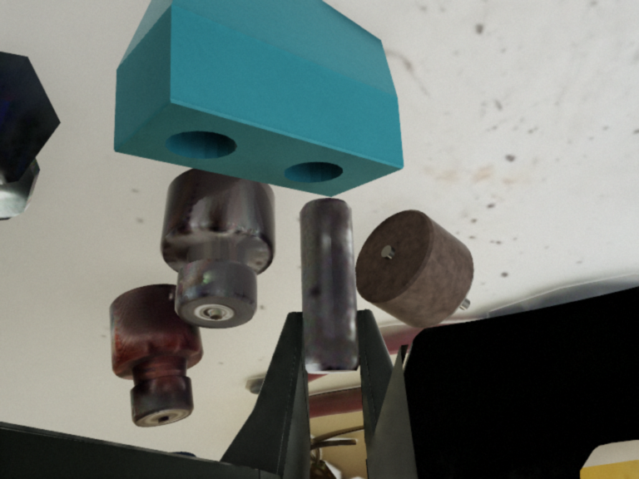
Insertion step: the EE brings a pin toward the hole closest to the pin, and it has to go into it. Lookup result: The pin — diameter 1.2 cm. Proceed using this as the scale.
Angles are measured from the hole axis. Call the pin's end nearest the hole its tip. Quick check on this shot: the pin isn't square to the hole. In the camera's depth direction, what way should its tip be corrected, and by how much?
Toward the camera, 4.9°

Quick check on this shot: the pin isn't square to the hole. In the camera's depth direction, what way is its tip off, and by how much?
Away from the camera, 4.9°

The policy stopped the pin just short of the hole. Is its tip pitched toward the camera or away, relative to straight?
Its tip is pitched away from the camera.

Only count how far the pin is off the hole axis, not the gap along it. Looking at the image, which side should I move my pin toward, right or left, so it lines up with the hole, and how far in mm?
Left, 2.5 mm

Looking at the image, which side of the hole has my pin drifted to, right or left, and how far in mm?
Right, 2.5 mm

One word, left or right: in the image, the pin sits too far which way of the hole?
right
